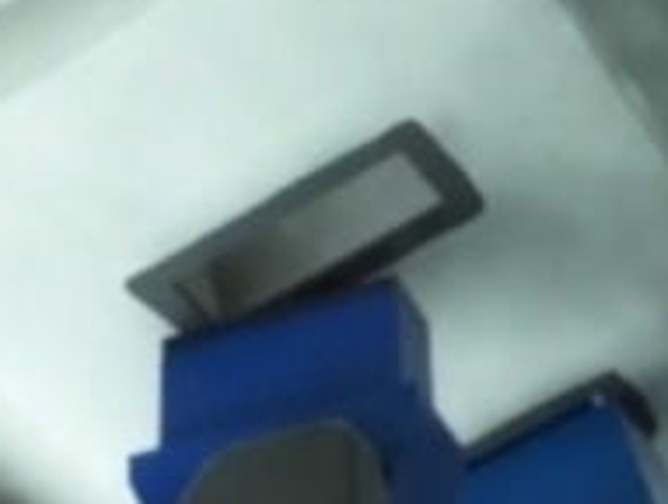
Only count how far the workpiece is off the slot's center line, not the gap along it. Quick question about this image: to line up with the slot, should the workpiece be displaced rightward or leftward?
It should be displaced rightward.

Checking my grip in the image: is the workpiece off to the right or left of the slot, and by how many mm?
Left, 2.7 mm

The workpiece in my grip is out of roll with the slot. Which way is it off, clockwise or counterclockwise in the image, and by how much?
Clockwise, by 5.6°.

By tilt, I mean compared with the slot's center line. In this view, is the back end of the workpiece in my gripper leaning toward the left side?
Yes

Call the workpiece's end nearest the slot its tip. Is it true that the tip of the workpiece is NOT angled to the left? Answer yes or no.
yes

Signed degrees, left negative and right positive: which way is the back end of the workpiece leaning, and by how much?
-12.1°

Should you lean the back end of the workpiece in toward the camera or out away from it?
toward

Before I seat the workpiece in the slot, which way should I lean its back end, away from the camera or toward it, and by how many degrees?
Toward the camera, by 2.9 degrees.

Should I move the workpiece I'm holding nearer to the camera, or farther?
I should move it nearer.
